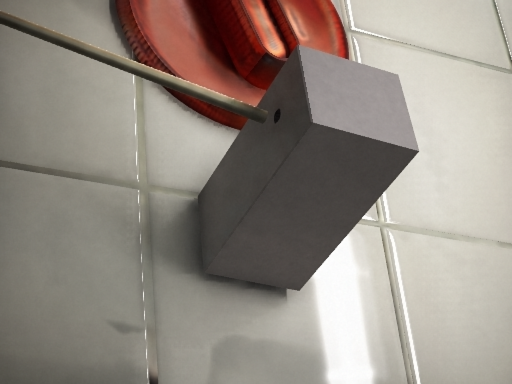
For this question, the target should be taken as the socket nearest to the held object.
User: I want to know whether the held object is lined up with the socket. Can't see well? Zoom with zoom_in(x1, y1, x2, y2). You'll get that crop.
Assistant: zoom_in(210, 40, 320, 150)
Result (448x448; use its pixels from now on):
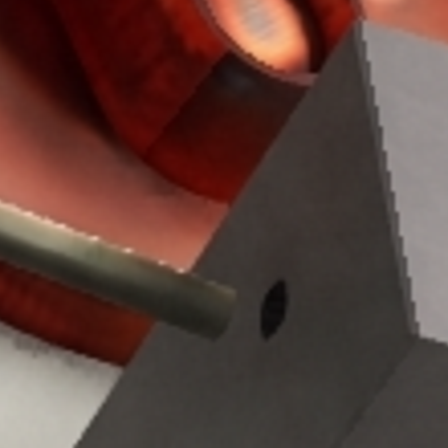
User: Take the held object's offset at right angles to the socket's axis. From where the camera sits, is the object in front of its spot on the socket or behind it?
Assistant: behind
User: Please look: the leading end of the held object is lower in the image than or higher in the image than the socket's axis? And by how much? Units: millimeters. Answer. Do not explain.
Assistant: lower, 2 mm
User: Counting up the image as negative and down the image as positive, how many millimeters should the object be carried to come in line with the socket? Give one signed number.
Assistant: -2 mm
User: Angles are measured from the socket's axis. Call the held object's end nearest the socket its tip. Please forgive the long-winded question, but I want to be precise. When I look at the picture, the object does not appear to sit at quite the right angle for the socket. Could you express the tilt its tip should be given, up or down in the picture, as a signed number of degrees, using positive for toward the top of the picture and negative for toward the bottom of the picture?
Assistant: +6°
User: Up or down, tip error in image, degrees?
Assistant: Down 6°
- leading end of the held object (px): (223, 315)
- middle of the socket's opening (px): (273, 309)
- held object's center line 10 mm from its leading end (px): (120, 276)
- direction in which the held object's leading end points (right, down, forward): [0.89, 0.31, 0.34]
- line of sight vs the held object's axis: 71°
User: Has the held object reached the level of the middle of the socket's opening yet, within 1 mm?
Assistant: no
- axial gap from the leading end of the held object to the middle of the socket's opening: 4 mm
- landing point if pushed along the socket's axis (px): (259, 325)
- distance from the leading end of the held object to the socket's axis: 3 mm
